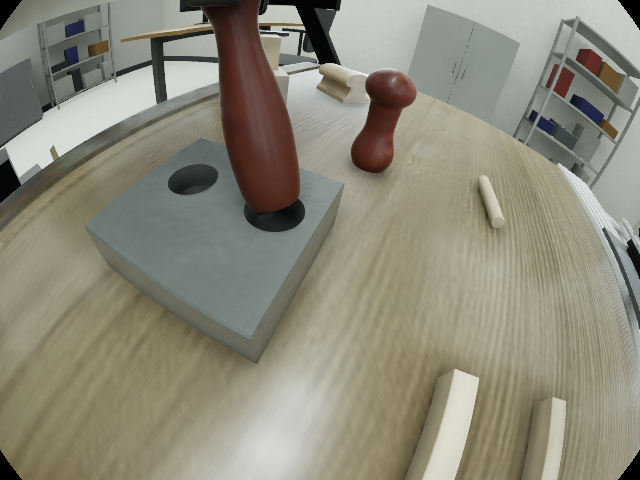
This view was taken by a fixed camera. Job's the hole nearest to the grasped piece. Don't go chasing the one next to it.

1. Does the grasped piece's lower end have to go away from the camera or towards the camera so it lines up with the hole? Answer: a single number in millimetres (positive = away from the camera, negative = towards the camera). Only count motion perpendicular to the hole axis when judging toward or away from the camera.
0

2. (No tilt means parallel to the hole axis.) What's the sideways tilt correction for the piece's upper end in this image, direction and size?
Right, 14°

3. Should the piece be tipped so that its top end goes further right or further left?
right

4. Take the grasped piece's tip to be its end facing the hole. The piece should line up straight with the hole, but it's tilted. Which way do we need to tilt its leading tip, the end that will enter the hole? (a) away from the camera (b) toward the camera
a

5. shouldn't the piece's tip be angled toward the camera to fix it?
no

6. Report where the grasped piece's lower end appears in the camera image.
[273, 198]

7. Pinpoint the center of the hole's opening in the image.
[274, 209]

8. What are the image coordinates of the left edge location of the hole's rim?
[243, 208]

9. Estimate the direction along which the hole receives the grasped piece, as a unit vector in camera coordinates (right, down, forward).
[-0.15, 0.66, 0.73]

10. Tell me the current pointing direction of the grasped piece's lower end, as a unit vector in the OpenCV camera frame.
[0.12, 0.78, 0.62]

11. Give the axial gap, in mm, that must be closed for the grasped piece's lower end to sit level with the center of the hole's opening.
4 mm

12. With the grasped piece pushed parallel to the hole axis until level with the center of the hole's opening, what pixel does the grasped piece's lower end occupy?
[273, 208]

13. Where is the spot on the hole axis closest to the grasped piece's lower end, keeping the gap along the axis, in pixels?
[274, 199]
